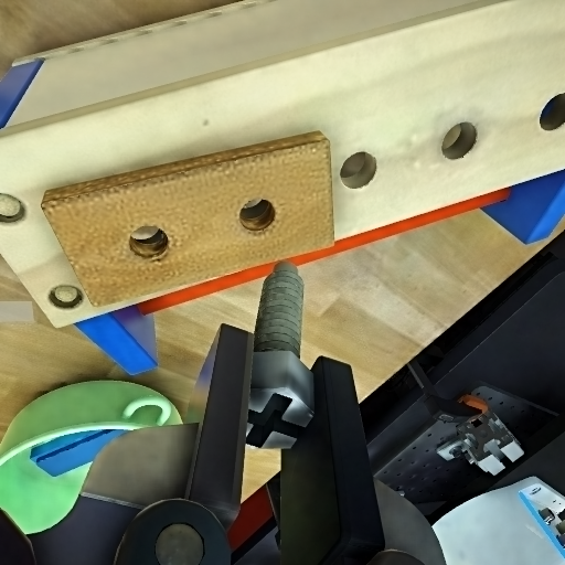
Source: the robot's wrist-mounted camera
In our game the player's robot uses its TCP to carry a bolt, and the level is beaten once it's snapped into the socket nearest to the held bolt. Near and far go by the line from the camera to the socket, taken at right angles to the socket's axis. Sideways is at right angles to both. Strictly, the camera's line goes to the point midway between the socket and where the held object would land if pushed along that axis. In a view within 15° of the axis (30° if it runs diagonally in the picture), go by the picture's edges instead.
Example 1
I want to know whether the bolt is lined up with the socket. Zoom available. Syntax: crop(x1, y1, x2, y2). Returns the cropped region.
crop(120, 130, 400, 410)
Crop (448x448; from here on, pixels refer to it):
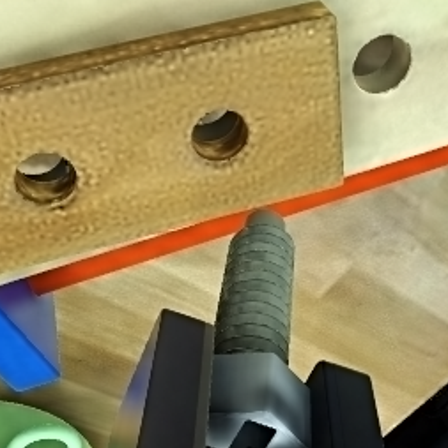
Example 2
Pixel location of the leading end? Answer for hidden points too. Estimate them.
(265, 225)
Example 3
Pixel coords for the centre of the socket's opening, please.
(220, 136)
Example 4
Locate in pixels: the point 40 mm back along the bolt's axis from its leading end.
(244, 395)
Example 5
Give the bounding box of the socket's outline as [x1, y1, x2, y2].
[191, 110, 248, 162]
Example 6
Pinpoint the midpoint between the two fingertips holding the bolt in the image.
(237, 398)
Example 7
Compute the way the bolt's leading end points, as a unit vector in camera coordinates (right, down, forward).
[0.07, -0.57, 0.82]
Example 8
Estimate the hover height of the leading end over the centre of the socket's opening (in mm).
33 mm
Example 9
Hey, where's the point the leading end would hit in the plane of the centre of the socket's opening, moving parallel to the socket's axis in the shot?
(222, 135)
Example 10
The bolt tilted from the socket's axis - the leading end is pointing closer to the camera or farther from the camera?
farther
